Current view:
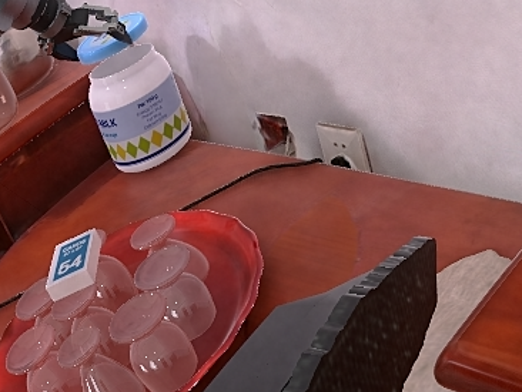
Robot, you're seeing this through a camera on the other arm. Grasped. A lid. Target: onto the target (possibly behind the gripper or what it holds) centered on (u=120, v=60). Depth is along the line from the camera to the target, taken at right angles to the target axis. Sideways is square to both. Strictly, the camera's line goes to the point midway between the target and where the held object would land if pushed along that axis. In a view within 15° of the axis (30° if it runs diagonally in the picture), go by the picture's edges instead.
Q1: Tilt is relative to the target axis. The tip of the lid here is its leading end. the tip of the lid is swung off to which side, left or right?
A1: right
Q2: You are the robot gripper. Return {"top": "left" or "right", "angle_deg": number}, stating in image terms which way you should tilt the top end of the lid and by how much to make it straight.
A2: {"top": "right", "angle_deg": 3.5}
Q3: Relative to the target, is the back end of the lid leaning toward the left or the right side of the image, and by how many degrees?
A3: Toward the left side, 3.5 degrees
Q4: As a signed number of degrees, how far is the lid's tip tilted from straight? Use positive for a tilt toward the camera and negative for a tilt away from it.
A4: -2.8°
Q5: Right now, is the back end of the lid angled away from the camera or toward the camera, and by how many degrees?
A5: Toward the camera, 2.8 degrees
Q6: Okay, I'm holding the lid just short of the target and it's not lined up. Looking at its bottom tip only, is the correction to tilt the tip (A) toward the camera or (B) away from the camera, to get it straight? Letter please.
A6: A
